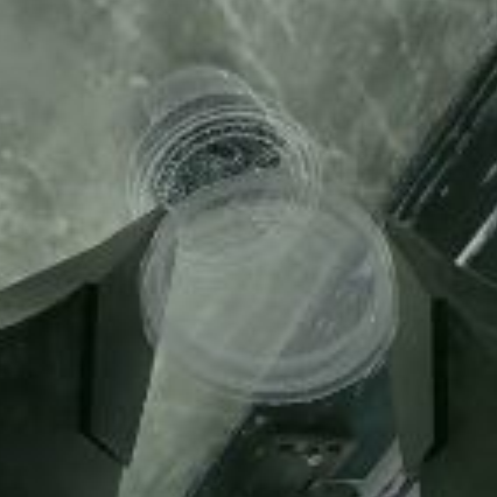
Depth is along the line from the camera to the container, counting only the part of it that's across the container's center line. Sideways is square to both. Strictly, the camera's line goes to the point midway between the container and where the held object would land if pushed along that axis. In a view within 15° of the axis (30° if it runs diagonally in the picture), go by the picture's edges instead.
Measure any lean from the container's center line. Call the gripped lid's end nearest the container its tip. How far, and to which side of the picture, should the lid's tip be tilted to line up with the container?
20° to the left

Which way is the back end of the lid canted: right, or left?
It's canted left.

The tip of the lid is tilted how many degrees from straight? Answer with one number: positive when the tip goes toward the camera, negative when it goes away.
-11°

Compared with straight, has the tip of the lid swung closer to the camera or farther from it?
farther

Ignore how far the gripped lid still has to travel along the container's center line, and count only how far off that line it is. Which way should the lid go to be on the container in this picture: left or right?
right

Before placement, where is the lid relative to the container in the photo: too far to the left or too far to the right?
It's too far to the left.

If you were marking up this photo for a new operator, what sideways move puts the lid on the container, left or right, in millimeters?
Right, 1.9 mm
